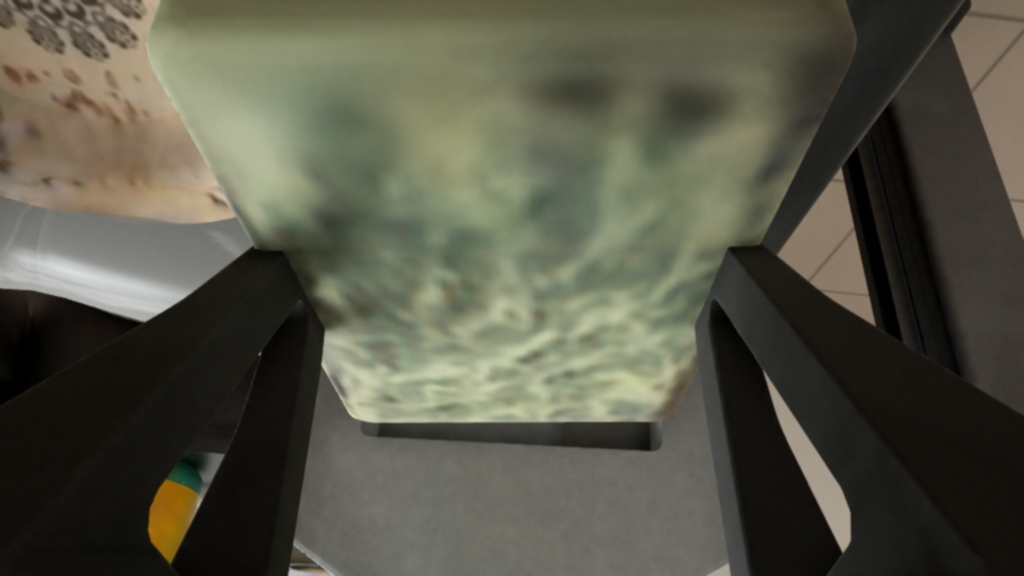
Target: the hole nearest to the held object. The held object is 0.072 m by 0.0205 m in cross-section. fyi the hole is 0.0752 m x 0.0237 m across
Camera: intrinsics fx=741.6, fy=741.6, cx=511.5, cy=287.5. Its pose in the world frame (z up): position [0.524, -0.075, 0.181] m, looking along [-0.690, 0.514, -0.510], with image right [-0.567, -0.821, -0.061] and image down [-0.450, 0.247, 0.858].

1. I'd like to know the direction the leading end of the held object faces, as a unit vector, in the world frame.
[-0.83, 0.56, -0.01]
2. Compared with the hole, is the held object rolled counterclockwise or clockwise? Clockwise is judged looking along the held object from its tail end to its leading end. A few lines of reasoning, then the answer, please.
Across its leading end, its midline runs from (365, 383) to (659, 382)
Matched to the hole, that would run from (366, 375) to (660, 390)
So it's rolled about 3° counterclockwise
Answer: counterclockwise
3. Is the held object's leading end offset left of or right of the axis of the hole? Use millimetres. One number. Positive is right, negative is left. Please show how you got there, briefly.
Leading end at (512, 382), hole at (512, 398)
Gap along the axis ≈ 18.6 mm
Pushed straight in, it lands at (514, 412)
Its miss has a component of 1.0 px right
Scale that way ≈ 3.94 px/mm
Offset = 1.0 / 3.94 = 0.3 mm
Answer: +0.3
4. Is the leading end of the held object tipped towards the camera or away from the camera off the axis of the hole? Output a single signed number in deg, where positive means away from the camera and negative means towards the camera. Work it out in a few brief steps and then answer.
Leading end at (512, 382)
50 mm back along its center line: (508, 269)
If it were straight, that would be at (505, 266)
The difference has a component of 3.5 px towards the camera
At about 4.89 px/mm, that's 3.5 / 4.89 = 0.7 mm
Its tail end leans asin(0.7 / 50) = 1° that way, so its leading end points away from the camera
Answer: +1
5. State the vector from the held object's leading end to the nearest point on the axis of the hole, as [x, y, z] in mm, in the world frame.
[0.4, 0.6, -3.6]
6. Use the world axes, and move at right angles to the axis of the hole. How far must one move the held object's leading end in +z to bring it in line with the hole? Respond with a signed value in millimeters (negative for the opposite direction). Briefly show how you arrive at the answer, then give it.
Move right ≈ -0.3 mm, along [-0.54, -0.83, -0.12]
Move away from the camera ≈ 3.7 mm, along [0.06, 0.10, -0.99]
z: -0.3 × -0.12 + 3.7 × -0.99 = -3.6 mm
Answer: -3.6
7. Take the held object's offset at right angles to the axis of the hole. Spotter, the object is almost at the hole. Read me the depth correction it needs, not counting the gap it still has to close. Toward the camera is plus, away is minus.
-3.7 mm
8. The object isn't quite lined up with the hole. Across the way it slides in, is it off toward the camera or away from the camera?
toward
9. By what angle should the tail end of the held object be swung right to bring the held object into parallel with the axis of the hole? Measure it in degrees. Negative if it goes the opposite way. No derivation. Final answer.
-1
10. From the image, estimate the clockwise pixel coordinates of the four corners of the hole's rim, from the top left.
(373, 350), (659, 363), (662, 451), (358, 435)
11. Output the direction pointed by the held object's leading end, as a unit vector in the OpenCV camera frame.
[0.01, 0.50, 0.87]
